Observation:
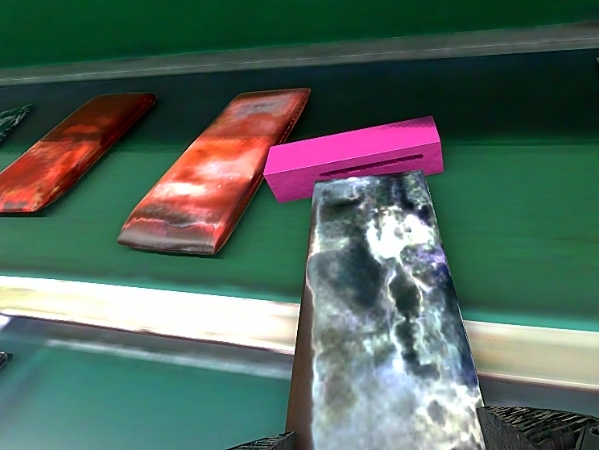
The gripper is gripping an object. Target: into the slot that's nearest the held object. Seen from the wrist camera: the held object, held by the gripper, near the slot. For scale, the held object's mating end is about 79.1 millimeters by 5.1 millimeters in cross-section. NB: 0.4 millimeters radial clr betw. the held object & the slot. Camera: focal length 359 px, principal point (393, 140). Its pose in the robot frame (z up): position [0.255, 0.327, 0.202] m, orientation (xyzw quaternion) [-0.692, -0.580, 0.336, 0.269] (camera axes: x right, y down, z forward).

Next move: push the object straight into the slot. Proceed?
Not yet. Swing the object's tail end 3 deg further from the camera, pivoting on its leading end. Roll it 7 deg anticlockwise, as seen from its tail end. Shift the object 1.9 mm to the right and 1.9 mm further from the camera. Then slide it straight in.

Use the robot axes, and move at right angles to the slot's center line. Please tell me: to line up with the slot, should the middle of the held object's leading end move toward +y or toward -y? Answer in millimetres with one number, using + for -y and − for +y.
-1.6

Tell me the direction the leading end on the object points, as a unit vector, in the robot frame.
[-1.00, -0.01, -0.05]

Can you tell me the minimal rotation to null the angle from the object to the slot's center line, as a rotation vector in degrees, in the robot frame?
[0, 3, 0]

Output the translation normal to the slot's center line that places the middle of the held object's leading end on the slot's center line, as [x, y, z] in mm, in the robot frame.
[0.0, 1.6, -2.1]

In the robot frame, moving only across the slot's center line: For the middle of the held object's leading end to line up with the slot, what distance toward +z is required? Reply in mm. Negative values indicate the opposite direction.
-2.1

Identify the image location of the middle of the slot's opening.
(371, 166)

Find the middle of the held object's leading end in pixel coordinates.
(369, 175)

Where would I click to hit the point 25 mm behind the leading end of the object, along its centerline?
(371, 200)

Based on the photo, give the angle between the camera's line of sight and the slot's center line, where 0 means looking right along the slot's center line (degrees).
43

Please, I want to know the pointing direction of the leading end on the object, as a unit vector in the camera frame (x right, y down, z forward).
[-0.10, -0.58, 0.81]

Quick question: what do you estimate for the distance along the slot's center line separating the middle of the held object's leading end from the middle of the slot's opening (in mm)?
11.6

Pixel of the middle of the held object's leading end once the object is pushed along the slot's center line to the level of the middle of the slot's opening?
(368, 164)
